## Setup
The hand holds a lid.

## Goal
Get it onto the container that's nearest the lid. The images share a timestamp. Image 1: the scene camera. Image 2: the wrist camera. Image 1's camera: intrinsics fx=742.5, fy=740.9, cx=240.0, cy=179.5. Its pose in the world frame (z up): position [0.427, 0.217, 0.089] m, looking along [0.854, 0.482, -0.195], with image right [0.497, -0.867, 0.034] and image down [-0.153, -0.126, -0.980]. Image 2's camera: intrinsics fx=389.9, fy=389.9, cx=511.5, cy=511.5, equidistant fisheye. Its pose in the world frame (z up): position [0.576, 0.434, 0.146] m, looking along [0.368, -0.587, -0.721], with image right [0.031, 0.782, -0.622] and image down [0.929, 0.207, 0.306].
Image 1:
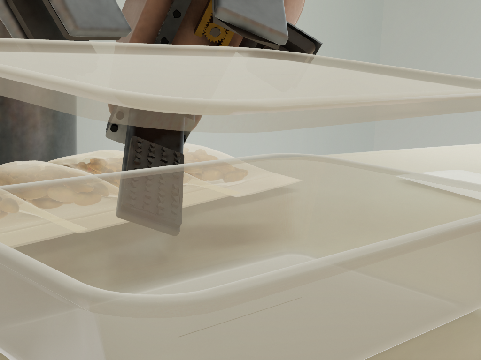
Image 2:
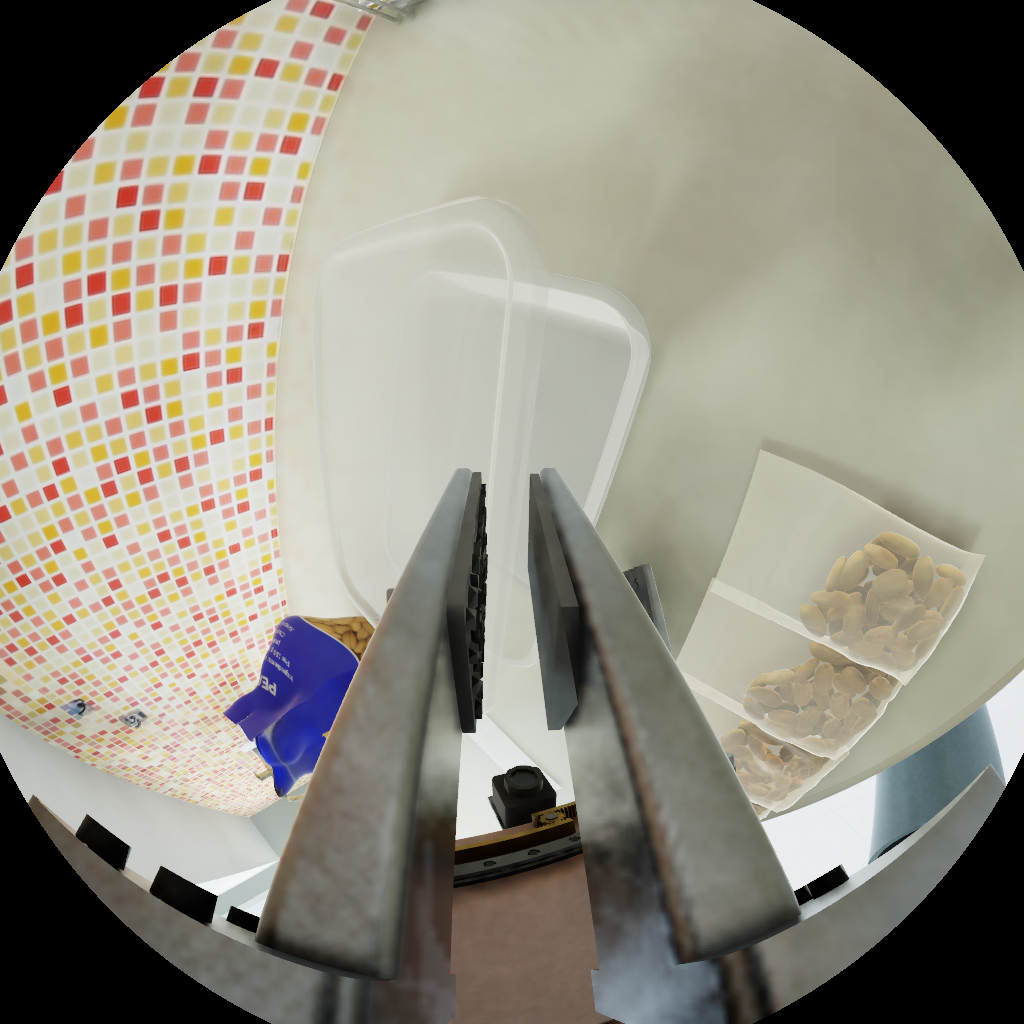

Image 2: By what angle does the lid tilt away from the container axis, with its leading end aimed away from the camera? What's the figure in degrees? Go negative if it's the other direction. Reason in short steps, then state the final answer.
Leading end at [388, 480]
10 mm back along its center line: [363, 488]
If it were straight, that would be at [364, 488]
The difference has a component of 0.9 px away from the camera
At about 1.35 px/mm, that's 0.9 / 1.35 = 0.7 mm
Its rear end leans asin(0.7 / 10) = 4° that way, so its leading end points towards the camera
Answer: -4
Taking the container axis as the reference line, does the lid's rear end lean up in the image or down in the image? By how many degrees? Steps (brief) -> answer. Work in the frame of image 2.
Leading end at [388, 480]
10 mm back along its center line: [363, 488]
If it were straight, that would be at [364, 488]
The difference has a component of 0.6 px up in the image
At about 2.99 px/mm, that's 0.6 / 2.99 = 0.2 mm
Its rear end leans asin(0.2 / 10) = 1° that way, so its leading end points down in the image
Answer: up, 1 degree
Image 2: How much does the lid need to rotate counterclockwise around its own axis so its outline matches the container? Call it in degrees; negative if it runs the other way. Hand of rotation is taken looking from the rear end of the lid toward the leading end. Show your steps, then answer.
Across its leading end, its midline runs from [396, 221] to [402, 647]
Matched to the container, that would run from [414, 217] to [391, 635]
So it's rolled about 6° counterclockwise
Answer: -6
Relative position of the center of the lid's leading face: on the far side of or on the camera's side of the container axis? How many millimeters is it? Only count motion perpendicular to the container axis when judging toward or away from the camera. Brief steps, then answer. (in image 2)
Image 2: leading end at [388, 480], container at [464, 478]
Image 1: leading end at [241, 80], container at [249, 198]
Let g be the gap along the axis, d the offset away from image 2's camera, and s the offset downward in image 2
s ≈ -8.1 mm
In image 2 it looks 25.3 mm out along the axis: 0.75 g + 0.66 d + 0.02 s = 25.3
In image 1 it looks -3.4 mm across the axis (right is positive): 0.99 d + 0.15 s = -3.4
Solving: g = 35.9 mm, d = -2.2 mm
Answer: camera's side, 2.2 mm
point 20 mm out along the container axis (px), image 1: [251, 133]
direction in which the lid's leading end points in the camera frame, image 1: [-0.10, 0.97, 0.23]
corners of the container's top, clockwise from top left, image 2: [404, 257], [667, 300], [528, 684], [381, 558]
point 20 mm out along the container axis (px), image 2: [427, 491]
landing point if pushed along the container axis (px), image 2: [461, 458]
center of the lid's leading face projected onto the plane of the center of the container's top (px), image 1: [237, 203]
